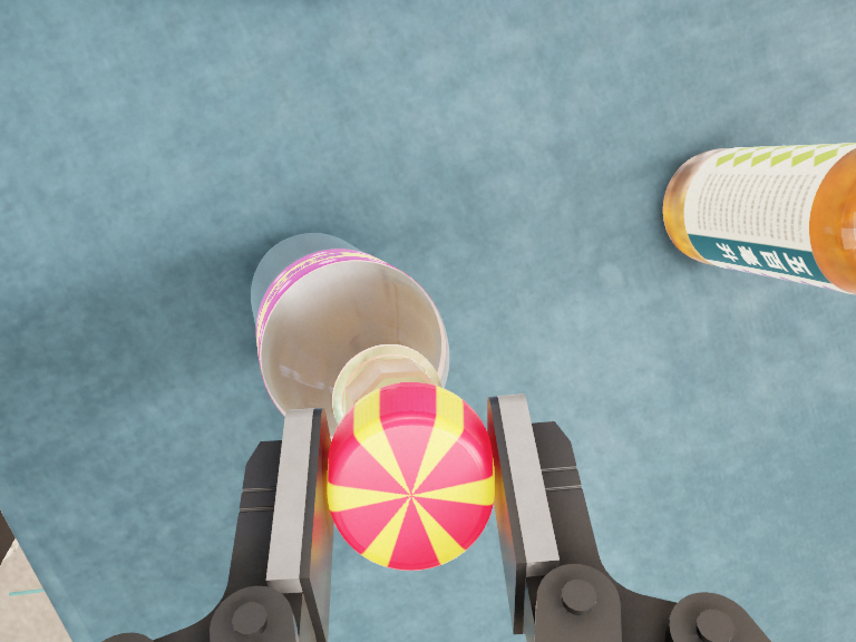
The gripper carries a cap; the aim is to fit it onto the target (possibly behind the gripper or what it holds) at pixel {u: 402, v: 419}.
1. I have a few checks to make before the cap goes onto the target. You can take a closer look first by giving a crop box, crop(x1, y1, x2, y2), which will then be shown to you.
crop(180, 260, 550, 630)
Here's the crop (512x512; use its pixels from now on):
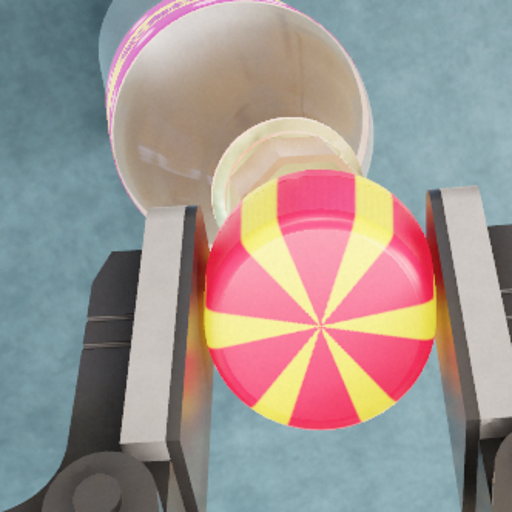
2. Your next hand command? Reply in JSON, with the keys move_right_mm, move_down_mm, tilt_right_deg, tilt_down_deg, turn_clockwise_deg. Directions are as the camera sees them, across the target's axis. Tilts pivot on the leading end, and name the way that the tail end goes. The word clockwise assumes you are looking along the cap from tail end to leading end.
{"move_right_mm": 7.7, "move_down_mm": 5.8, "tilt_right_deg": 12, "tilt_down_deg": 0, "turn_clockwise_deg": 0}
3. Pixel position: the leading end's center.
[320, 277]
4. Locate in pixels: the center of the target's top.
[308, 221]
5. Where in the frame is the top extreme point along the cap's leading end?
[320, 168]
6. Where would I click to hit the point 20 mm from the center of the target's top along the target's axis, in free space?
[333, 255]
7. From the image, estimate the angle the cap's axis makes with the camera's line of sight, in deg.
19.5°
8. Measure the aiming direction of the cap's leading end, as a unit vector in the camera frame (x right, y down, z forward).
[-0.02, -0.17, 0.98]
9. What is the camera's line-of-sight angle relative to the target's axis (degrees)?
20.5°
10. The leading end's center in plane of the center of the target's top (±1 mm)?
No
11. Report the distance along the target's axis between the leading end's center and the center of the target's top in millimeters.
46 mm
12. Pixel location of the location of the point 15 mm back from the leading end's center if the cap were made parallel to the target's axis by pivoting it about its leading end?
[345, 316]
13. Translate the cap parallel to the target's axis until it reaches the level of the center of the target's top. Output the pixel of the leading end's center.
[265, 192]
